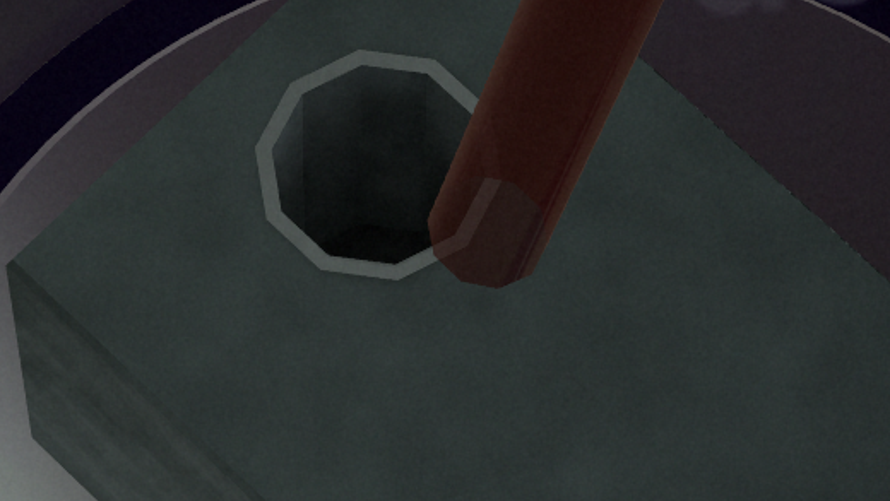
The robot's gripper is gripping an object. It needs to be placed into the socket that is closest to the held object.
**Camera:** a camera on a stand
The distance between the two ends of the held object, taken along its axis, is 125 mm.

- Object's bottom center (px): (487, 231)
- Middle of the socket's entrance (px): (378, 164)
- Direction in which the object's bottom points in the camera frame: [-0.08, 0.40, 0.91]
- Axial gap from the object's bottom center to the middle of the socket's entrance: 1.8 mm
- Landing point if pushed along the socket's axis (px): (486, 245)
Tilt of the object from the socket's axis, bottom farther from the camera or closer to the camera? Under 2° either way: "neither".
Closer
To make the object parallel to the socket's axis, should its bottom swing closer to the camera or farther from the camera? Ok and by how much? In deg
3° farther
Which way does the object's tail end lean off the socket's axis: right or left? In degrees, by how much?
8° right
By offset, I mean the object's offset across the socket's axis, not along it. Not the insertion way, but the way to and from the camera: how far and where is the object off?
3.7 mm too close to the camera
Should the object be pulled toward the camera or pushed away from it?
pushed
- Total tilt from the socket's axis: 9°
